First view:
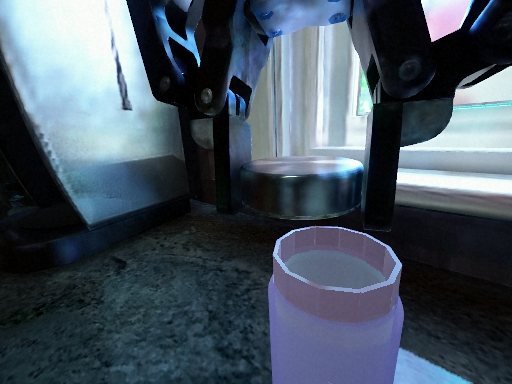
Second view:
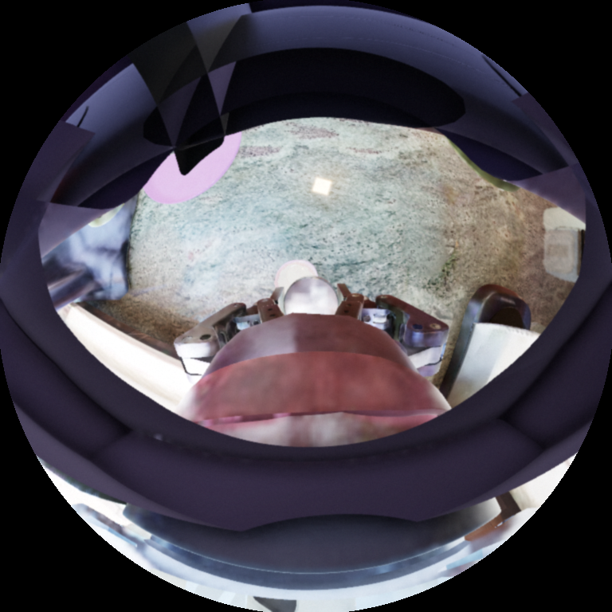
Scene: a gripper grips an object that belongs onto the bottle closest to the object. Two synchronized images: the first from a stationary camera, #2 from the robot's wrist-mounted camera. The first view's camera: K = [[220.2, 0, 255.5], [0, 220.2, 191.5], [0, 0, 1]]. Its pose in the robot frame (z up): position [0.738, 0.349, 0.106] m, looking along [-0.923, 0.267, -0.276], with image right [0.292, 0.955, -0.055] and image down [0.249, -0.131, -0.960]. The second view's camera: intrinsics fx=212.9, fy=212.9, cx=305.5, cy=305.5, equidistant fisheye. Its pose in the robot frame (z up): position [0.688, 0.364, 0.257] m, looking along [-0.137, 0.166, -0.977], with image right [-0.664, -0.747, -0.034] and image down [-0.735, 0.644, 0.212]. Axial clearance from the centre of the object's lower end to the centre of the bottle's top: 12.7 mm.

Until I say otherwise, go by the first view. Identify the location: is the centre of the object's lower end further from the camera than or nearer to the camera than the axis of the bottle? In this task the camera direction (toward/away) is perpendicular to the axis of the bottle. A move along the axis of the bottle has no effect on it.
further
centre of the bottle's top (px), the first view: [331, 250]
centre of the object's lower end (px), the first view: [298, 197]
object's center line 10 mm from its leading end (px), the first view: [298, 172]
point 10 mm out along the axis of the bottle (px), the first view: [333, 222]
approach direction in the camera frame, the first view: [0.05, 0.96, 0.28]
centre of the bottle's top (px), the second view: [295, 283]
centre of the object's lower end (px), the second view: [311, 301]
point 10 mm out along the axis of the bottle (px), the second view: [294, 285]
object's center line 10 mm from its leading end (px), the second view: [311, 304]
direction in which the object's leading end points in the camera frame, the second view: [0.04, -0.21, 0.98]
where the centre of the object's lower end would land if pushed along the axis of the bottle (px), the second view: [311, 298]
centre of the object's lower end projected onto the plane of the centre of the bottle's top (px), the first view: [298, 227]
